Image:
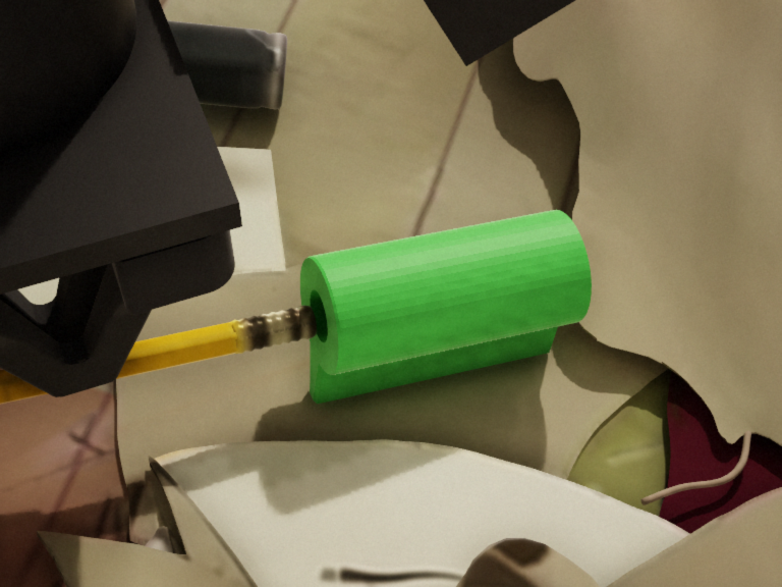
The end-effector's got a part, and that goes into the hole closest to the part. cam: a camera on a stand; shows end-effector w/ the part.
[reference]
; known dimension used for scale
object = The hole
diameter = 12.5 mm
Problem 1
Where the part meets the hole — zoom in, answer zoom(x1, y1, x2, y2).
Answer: zoom(180, 240, 350, 410)
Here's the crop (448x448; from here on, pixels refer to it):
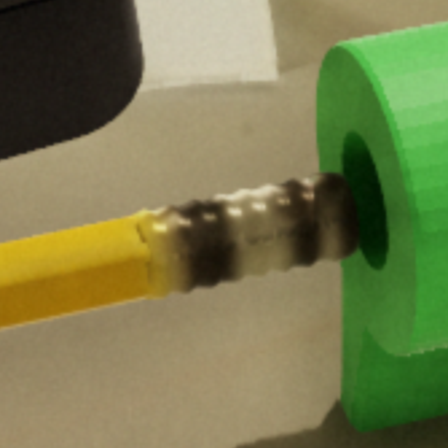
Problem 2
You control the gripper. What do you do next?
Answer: It's lined up and straight, so guide it straight in.
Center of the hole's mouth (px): [364, 200]
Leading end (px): [347, 213]
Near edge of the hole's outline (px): [383, 196]
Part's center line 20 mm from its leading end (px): [127, 260]
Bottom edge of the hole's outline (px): [379, 271]
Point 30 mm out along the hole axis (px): [31, 268]
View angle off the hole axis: 75°
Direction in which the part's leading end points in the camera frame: [0.93, -0.20, 0.31]
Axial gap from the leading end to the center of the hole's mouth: 1 mm
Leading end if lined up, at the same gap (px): [349, 203]
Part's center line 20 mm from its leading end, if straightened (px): [127, 257]
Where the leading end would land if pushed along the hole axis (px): [362, 209]
